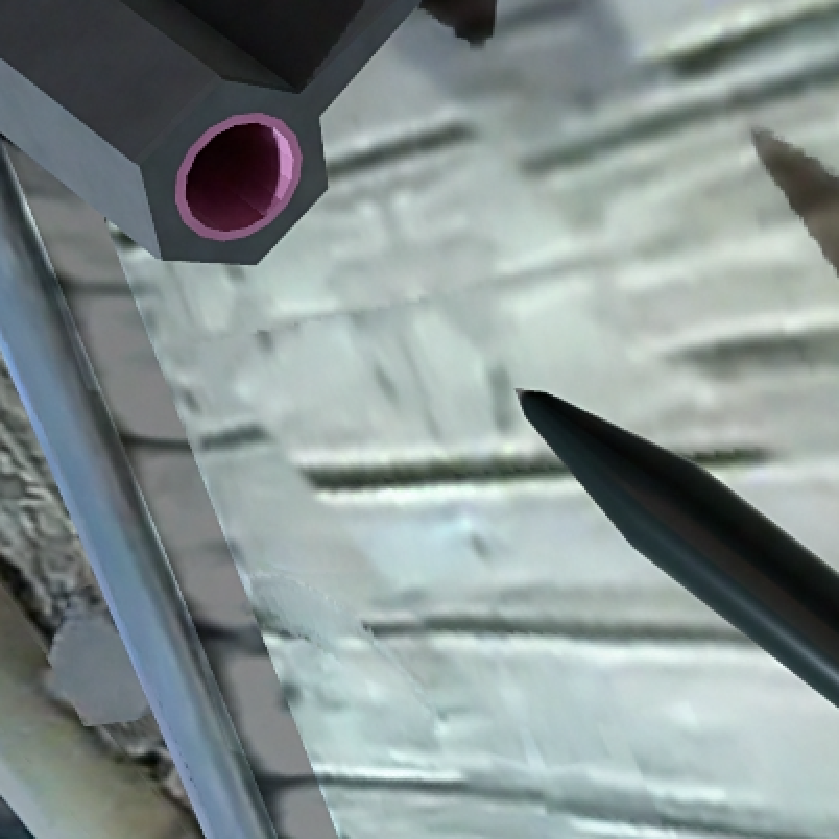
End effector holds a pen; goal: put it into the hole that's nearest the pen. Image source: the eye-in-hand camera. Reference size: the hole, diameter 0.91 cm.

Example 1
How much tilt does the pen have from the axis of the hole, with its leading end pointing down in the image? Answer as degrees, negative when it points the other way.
0
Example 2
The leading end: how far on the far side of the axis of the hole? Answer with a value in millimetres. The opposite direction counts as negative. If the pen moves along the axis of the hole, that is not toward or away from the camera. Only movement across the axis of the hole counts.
0.4
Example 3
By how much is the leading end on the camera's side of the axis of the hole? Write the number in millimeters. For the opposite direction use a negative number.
-0.4
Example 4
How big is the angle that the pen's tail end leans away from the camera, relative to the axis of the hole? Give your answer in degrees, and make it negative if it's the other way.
10
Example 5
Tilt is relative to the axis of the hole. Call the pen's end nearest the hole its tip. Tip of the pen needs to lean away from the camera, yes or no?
Yes
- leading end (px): (514, 388)
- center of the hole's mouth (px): (240, 178)
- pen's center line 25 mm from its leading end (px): (787, 600)
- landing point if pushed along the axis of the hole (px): (244, 180)
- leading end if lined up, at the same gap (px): (511, 387)
